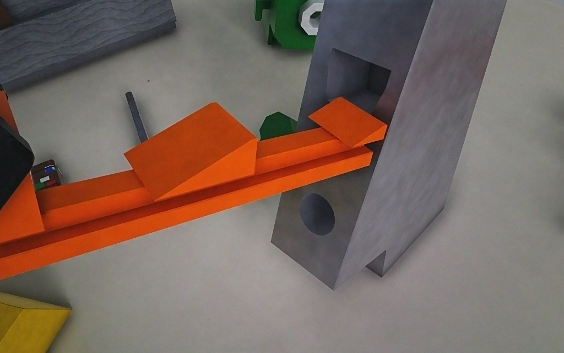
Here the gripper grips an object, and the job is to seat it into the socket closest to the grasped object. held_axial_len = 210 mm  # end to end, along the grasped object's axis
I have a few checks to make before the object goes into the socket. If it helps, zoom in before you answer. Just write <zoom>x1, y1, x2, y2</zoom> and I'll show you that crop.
<zoom>110, 0, 440, 330</zoom>
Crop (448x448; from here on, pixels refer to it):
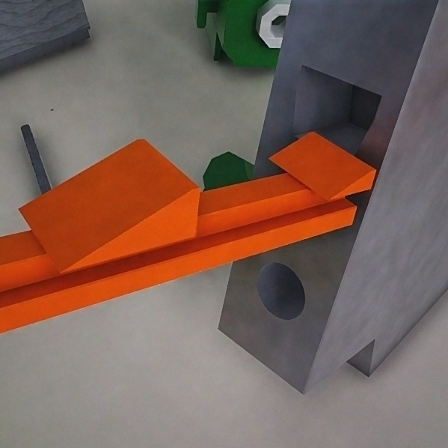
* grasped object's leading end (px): (336, 179)
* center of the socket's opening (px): (330, 115)
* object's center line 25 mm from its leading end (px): (247, 201)
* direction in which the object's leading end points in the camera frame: [0.82, -0.23, 0.53]
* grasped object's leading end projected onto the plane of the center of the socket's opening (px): (345, 176)
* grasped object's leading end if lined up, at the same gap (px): (319, 117)
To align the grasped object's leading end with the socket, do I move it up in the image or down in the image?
up
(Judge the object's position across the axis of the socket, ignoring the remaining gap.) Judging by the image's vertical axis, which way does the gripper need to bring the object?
Up
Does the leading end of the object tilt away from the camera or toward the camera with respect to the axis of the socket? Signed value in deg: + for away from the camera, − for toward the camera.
-13
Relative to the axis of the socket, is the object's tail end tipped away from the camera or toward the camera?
away
